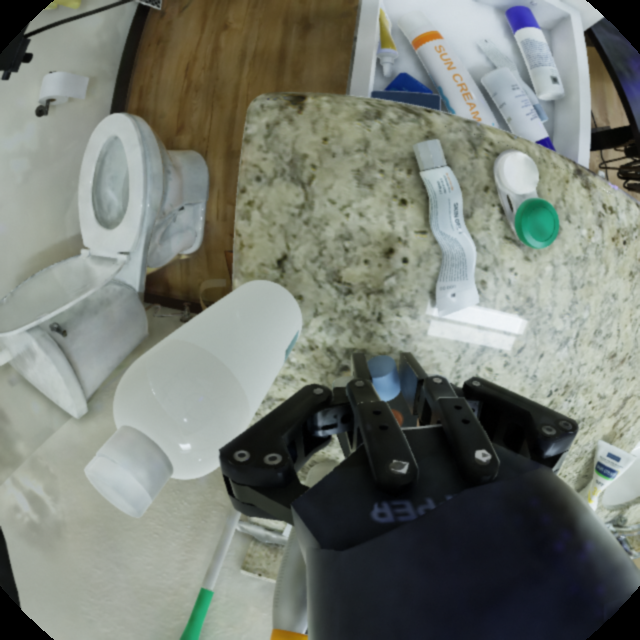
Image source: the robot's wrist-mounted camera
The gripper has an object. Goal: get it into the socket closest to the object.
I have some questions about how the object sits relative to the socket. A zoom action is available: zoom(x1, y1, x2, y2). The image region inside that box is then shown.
zoom(320, 340, 450, 470)
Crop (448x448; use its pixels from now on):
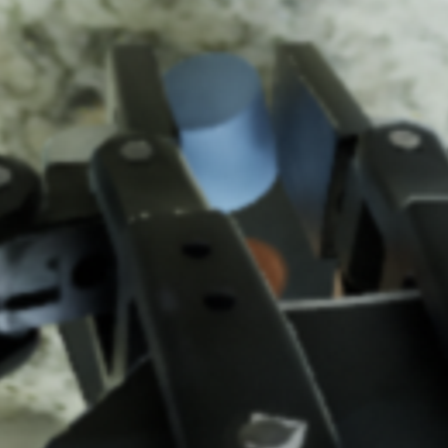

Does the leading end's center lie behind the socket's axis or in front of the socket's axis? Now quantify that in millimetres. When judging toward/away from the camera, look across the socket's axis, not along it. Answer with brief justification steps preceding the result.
Leading end at (223, 170), socket at (222, 281)
Gap along the axis ≈ 17.1 mm
Pushed straight in, it lands at (238, 241)
Its miss has a component of 35.8 px away from the viewer
Scale that way ≈ 3.47 px/mm
Offset = 35.8 / 3.47 = 10.3 mm
Answer: Behind, 10.3 mm

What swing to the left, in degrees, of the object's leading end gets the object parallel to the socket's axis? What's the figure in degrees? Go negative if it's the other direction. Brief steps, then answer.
Leading end at (223, 170)
10 mm back along its center line: (213, 131)
If it were straight, that would be at (213, 125)
The difference has a component of 1.6 px to the left
At about 5.73 px/mm, that's 1.6 / 5.73 = 0.3 mm
Its rear end leans asin(0.3 / 10) = 2° that way, so its leading end points to the right
Answer: 2

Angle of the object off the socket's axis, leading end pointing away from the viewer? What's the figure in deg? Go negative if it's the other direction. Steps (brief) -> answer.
If it were straight, the object would be seen about 54° from end-on
It's seen about 45° from end-on
Its rear end leans 54 - 45 = 9° toward the viewer, so its leading end points away from the viewer
Answer: 9
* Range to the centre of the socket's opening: 18.3 cm
